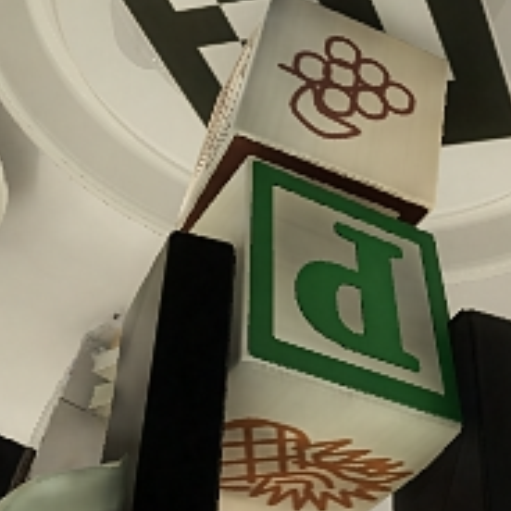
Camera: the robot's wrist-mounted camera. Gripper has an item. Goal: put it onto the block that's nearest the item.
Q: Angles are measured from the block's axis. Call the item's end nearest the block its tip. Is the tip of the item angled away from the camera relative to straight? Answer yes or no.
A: yes

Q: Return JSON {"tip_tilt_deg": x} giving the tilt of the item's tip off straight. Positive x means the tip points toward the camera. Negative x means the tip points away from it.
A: {"tip_tilt_deg": -9.8}

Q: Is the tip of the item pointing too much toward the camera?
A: No

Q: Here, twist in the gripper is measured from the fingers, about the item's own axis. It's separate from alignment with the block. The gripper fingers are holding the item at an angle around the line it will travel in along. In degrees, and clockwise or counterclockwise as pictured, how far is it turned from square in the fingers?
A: 8.7 degrees, clockwise

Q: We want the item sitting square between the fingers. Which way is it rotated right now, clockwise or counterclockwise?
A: Right now it's rotated clockwise, by 8.7°.

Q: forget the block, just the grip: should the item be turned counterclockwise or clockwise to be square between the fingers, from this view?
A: counterclockwise

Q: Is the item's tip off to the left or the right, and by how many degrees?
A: The left, 10.4°

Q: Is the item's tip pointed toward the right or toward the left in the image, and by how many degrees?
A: Toward the left, 10.4°

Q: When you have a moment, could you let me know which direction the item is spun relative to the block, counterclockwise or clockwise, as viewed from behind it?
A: Clockwise
